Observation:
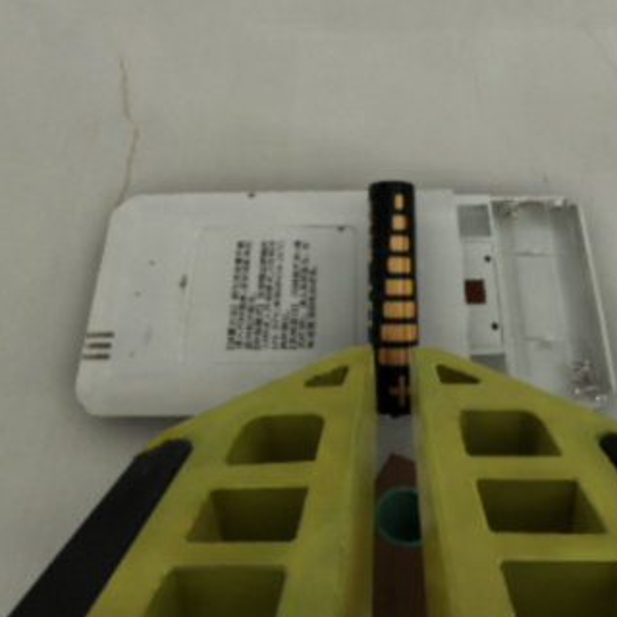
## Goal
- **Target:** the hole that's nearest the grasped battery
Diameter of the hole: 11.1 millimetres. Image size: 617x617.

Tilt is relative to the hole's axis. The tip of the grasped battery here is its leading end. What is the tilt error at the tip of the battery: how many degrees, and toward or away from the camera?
24° toward the camera
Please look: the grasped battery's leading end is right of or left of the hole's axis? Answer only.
left
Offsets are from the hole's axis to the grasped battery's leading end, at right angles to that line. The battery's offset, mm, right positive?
-2.1 mm
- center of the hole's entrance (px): (406, 514)
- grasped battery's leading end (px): (394, 416)
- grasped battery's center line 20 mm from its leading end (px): (392, 304)
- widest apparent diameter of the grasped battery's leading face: 53 px
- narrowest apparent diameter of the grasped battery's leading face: 13 px
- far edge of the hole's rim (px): (406, 491)
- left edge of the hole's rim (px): (378, 514)
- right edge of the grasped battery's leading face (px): (420, 417)
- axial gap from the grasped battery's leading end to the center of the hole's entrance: 20.6 mm
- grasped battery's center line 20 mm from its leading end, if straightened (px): (392, 316)
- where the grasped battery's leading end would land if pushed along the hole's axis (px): (395, 514)
